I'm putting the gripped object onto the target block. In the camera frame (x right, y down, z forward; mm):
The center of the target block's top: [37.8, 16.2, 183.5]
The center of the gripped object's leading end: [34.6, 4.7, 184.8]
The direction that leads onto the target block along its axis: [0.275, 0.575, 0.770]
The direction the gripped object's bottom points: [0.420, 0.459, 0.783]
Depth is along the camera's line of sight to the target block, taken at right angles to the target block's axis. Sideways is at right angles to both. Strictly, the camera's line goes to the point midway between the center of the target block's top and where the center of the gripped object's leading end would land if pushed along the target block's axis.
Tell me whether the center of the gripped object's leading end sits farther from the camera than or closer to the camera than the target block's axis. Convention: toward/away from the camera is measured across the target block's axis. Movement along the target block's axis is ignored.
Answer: Farther

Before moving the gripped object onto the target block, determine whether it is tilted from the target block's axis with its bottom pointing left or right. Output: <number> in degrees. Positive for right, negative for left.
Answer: +9

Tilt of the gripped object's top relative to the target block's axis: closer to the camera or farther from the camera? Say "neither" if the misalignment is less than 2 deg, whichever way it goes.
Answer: Closer

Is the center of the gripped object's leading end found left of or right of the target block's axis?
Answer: Left
